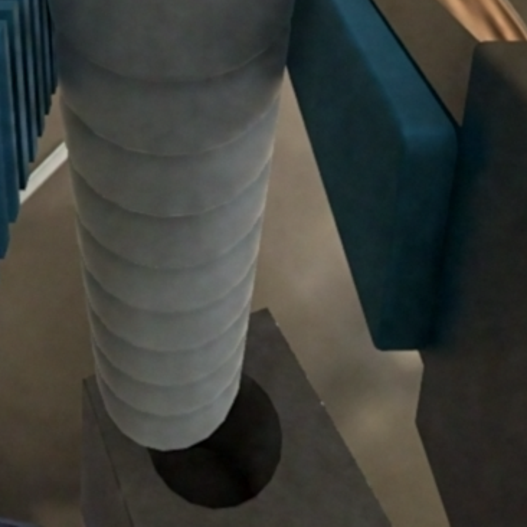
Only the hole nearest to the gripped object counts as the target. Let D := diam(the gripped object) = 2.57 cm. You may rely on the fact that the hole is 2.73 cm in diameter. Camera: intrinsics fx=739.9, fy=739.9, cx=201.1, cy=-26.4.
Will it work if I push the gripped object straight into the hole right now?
No. Tilt the gripped object's tail end 3° right and 7° farther from the camera, pivoting on its leading end. Move the gripped object 10.2 mm right and 2.5 mm farther from the camera. Then push it straight in.
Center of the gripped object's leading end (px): (169, 373)
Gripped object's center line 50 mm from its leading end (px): (169, 218)
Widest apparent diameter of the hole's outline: 147 px
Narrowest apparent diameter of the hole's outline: 135 px
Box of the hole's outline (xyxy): [145, 363, 281, 508]
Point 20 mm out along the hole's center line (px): (225, 375)
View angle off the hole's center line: 27°
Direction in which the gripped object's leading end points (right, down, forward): [-0.03, 0.78, 0.63]
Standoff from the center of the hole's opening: 21.2 mm
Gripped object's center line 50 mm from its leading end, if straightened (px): (192, 185)
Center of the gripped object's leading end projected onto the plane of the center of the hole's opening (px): (161, 432)
